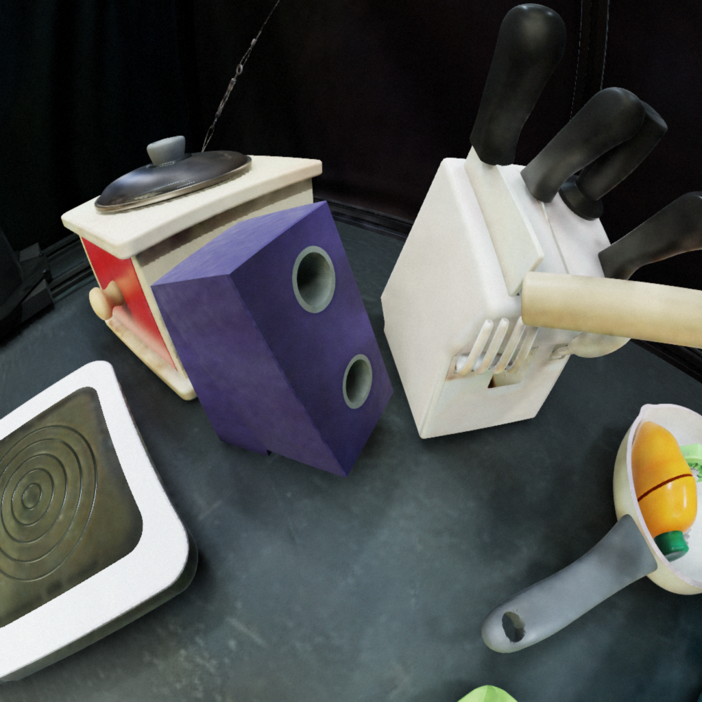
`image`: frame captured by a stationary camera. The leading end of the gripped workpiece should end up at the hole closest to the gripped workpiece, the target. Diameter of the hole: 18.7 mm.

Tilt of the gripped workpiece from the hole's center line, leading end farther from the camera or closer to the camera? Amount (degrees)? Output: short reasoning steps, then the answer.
Leading end at (523, 298)
50 mm back along its center line: (694, 317)
If it were straight, that would be at (693, 311)
The difference has a component of 1.6 px closer to the camera
At about 1.32 px/mm, that's 1.6 / 1.32 = 1.2 mm
Its tail end leans asin(1.2 / 50) = 1° that way, so its leading end points farther from the camera
Answer: Farther, 1°
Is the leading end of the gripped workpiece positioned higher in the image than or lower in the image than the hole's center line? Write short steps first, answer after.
Leading end at (523, 298), hole at (315, 279)
Gap along the axis ≈ 66.2 mm
Pushed straight in, it lands at (326, 295)
Its miss has a component of 16.4 px down in the image
Scale that way ≈ 2.88 px/mm
Offset = 16.4 / 2.88 = 5.7 mm
Answer: Lower
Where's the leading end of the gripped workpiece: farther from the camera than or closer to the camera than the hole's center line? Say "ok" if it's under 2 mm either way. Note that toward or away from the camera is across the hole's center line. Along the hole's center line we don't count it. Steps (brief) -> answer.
Leading end at (523, 298), hole at (315, 279)
Gap along the axis ≈ 66.2 mm
Pushed straight in, it lands at (326, 295)
Its miss has a component of 10.2 px farther from the camera
Scale that way ≈ 1.79 px/mm
Offset = 10.2 / 1.79 = 5.7 mm
Answer: Farther
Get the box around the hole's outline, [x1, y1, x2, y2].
[297, 252, 331, 306]
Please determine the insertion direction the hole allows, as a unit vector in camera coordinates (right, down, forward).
[-0.84, -0.08, 0.54]
